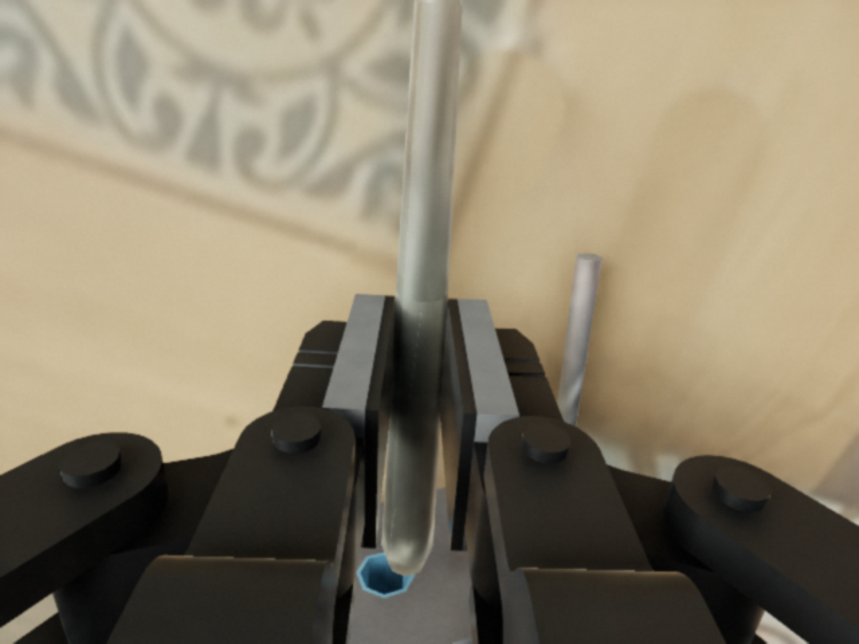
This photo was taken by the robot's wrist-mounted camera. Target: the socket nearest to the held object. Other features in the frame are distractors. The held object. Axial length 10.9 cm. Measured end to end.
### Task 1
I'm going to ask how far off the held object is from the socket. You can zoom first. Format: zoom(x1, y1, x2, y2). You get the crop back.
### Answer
zoom(270, 334, 580, 644)
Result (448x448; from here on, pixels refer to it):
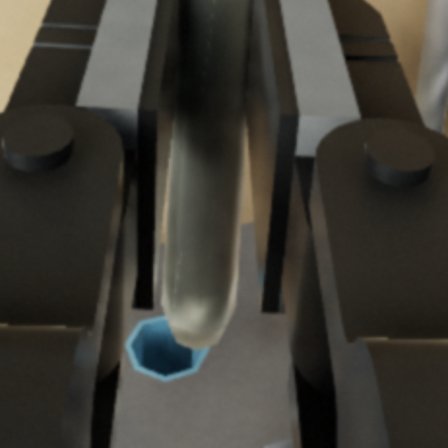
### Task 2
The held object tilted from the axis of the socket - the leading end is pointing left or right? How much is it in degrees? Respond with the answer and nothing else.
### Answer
Right, 0.5 degrees
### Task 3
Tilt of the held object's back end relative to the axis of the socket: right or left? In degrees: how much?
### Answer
Left, 0.5 degrees
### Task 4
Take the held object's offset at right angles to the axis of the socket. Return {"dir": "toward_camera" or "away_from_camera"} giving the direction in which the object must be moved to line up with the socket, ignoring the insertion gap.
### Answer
{"dir": "away_from_camera"}
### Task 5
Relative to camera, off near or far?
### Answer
Near
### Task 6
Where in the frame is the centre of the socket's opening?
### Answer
(167, 345)
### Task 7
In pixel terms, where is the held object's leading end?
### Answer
(197, 328)
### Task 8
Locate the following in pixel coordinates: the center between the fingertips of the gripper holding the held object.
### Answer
(214, 45)
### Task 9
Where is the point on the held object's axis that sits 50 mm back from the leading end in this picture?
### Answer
(215, 18)
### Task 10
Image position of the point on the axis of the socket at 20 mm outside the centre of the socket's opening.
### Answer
(172, 243)
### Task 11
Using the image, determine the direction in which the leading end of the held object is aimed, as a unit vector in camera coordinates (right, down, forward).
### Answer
[-0.06, 0.91, 0.41]
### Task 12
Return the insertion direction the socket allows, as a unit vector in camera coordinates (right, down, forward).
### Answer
[-0.07, 0.91, 0.41]
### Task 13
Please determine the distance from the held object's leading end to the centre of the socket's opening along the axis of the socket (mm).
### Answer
8.6 mm
